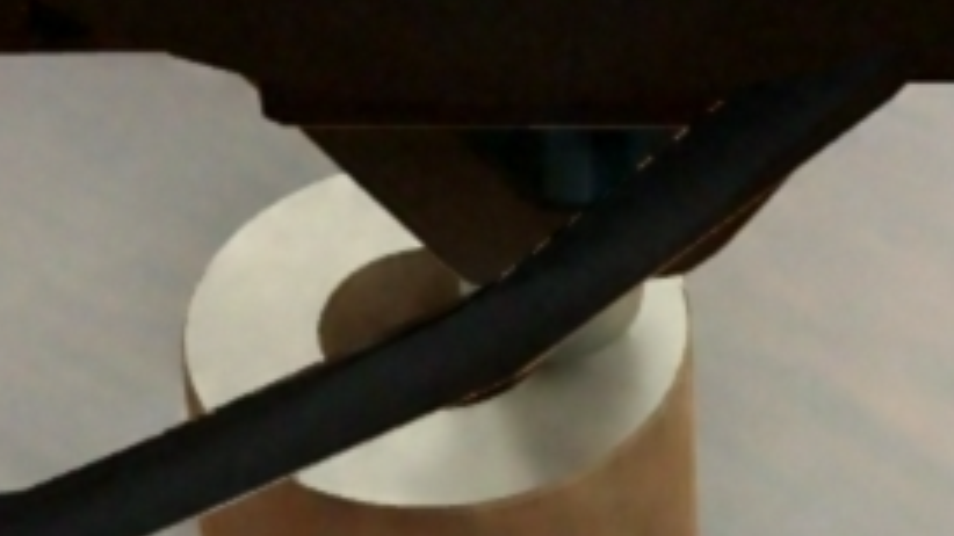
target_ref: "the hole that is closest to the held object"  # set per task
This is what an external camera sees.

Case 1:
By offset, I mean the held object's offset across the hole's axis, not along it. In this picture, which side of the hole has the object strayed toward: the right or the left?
It has strayed toward the right.
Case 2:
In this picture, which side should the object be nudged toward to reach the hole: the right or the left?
It should be nudged toward the left.
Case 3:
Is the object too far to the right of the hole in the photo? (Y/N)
Y
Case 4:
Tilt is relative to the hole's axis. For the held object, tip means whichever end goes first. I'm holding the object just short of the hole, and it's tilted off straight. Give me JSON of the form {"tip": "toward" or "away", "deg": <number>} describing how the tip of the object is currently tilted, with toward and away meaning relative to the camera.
{"tip": "away", "deg": 14}
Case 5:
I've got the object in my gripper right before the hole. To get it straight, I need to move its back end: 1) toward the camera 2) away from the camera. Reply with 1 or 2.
2
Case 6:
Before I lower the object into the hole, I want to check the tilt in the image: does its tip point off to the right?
No
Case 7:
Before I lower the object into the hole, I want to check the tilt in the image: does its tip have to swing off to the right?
Yes
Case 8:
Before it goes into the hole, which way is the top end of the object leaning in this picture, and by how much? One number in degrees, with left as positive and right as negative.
-6°
